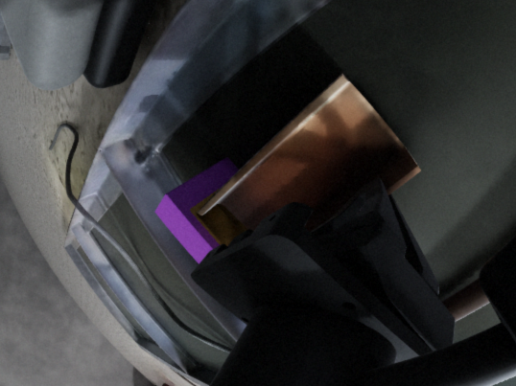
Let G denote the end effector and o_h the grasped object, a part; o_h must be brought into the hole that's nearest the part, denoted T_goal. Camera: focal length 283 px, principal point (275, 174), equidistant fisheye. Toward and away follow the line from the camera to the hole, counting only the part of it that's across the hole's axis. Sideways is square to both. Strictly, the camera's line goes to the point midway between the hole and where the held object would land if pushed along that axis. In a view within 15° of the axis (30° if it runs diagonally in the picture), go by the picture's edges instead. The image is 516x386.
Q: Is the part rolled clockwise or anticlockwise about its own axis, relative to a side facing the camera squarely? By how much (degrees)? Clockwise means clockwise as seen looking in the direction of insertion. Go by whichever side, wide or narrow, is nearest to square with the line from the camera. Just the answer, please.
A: anticlockwise, 13°
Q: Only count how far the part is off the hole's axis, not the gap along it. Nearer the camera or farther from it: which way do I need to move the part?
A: Farther from it.
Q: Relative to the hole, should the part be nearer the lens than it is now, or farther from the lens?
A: Farther
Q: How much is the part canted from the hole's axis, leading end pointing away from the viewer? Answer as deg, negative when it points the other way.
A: -12
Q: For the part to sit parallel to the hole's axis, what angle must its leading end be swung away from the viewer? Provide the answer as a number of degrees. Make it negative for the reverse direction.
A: 12
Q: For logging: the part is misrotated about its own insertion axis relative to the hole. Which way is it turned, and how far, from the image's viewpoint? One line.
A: counterclockwise 8 degrees
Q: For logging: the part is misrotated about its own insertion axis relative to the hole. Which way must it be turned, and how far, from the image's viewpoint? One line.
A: clockwise 8 degrees
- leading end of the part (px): (239, 233)
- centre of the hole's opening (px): (237, 235)
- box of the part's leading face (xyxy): [197, 192, 276, 276]
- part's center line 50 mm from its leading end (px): (287, 196)
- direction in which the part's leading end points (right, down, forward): [-0.68, 0.59, 0.43]
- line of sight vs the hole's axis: 39°
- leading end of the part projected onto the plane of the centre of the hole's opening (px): (233, 238)
